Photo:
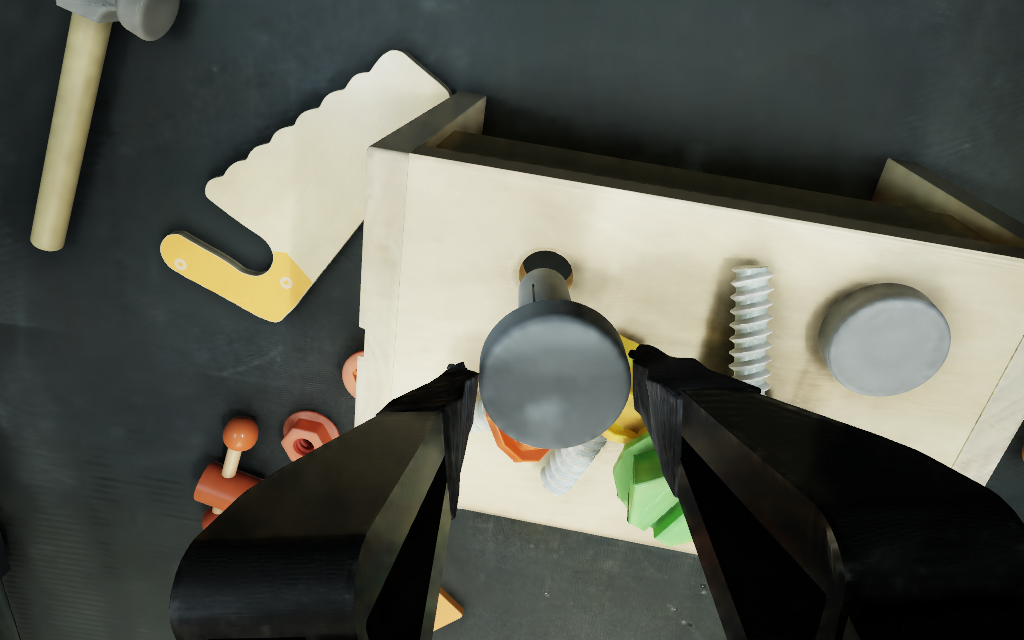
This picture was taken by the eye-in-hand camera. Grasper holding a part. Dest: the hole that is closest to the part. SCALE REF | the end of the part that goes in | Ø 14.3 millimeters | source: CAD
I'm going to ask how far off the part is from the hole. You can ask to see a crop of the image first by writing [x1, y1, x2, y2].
[420, 190, 630, 400]
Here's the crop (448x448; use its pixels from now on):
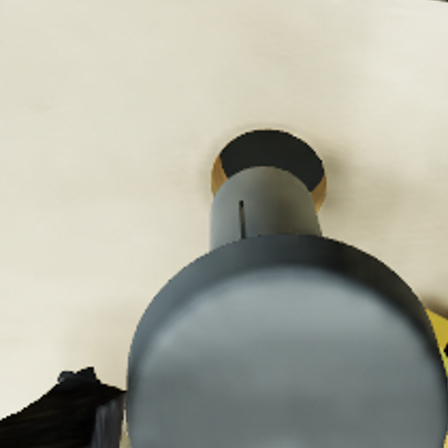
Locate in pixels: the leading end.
[262, 215]
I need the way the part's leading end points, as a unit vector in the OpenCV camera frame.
[-0.01, -0.41, 0.91]
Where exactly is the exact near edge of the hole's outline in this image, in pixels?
[278, 130]
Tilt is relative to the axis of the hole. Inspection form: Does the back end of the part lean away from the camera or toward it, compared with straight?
The back end leans 3° toward the camera.
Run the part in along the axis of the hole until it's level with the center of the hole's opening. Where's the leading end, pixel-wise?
[268, 183]
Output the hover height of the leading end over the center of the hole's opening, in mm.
11.3 mm
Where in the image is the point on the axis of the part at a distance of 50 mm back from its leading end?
[285, 398]
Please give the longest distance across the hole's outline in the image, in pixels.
116 px
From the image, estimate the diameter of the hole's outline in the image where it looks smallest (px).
107 px
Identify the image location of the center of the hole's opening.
[268, 183]
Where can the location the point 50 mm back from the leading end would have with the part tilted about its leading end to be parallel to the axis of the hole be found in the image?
[224, 409]
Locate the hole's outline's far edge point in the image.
[258, 235]
